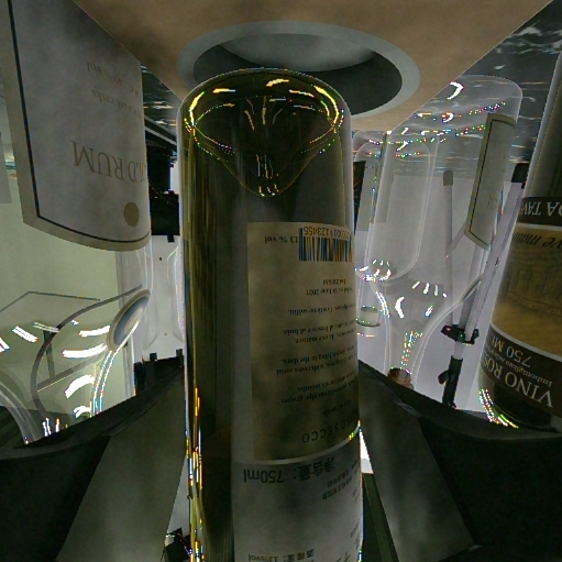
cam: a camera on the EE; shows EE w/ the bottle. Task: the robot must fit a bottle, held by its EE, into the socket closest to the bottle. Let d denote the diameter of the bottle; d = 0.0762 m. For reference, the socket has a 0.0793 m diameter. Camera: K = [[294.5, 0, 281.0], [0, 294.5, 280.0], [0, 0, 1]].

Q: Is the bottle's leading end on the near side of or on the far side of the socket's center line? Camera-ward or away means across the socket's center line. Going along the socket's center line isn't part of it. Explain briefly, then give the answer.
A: Leading end at x=264, y=122, socket at x=296, y=90
Gap along the axis ≈ 9.0 mm
Pushed straight in, it lands at x=265, y=100
Its miss has a component of 12.7 px to the far side
Scale that way ≈ 0.85 px/mm
Offset = 12.7 / 0.85 = 14.9 mm
=> far side
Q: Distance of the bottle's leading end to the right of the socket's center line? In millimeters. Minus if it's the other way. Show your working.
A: Leading end at x=264, y=122, socket at x=296, y=90
Gap along the axis ≈ 9.0 mm
Pushed straight in, it lands at x=265, y=100
Its miss has a component of 29.8 px left
Scale that way ≈ 2.37 px/mm
Offset = 29.8 / 2.37 = 12.6 mm
=> -12.6
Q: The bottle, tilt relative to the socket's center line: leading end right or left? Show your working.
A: Leading end at x=264, y=122
50 mm back along its center line: x=268, y=232
If it were straight, that would be at x=259, y=233
The difference has a component of 9.1 px right
At about 2.11 px/mm, that's 9.1 / 2.11 = 4.3 mm
Its rear end leans asin(4.3 / 50) = 5° that way, so its leading end points left
=> left
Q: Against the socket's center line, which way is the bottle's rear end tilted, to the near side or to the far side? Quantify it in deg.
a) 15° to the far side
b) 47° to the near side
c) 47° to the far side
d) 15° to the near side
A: d
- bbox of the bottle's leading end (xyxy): [180, 63, 346, 156]
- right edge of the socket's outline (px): x=393, y=98
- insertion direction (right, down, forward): [0.06, -0.97, -0.25]
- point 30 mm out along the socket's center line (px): x=291, y=169
